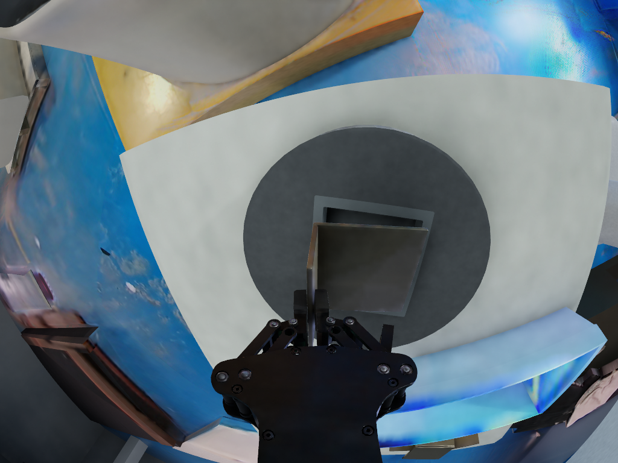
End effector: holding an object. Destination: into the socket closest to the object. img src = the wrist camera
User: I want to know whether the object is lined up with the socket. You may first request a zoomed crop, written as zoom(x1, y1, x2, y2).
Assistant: zoom(230, 160, 470, 400)
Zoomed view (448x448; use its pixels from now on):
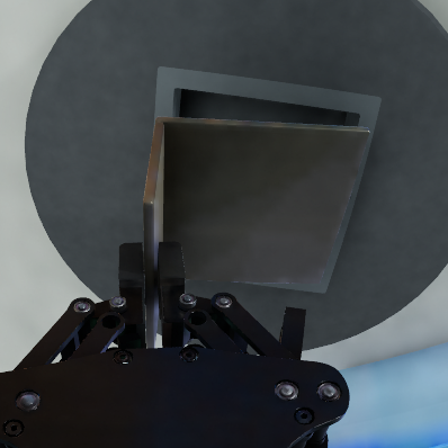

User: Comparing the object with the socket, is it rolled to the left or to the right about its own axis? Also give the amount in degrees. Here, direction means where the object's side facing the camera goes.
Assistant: left, 2.1°

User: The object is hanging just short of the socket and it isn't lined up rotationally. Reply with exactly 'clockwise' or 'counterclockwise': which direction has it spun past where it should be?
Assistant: counterclockwise

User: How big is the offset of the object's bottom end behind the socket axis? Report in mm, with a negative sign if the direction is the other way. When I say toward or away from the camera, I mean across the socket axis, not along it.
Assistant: -9

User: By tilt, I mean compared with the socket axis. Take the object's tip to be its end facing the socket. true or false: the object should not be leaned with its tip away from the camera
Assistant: false

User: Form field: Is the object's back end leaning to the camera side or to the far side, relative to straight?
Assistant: The back end leans 11.6° to the far side.

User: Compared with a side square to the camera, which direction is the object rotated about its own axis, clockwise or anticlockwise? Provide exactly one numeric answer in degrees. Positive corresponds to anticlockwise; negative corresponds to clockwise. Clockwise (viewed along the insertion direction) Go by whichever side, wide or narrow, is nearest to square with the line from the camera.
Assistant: -10.1

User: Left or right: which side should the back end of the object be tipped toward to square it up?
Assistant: Left

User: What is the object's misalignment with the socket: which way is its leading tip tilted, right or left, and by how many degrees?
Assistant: Left, 5.7 degrees

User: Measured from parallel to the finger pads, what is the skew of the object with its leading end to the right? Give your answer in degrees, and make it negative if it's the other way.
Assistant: 7.6
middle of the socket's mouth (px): (252, 193)
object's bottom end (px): (251, 210)
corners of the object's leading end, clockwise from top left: (155, 115), (369, 126), (319, 279), (155, 273)
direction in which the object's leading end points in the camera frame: [0.10, -0.59, 0.80]
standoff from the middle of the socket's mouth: 28 mm
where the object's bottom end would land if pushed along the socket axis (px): (253, 174)
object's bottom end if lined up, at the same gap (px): (250, 230)
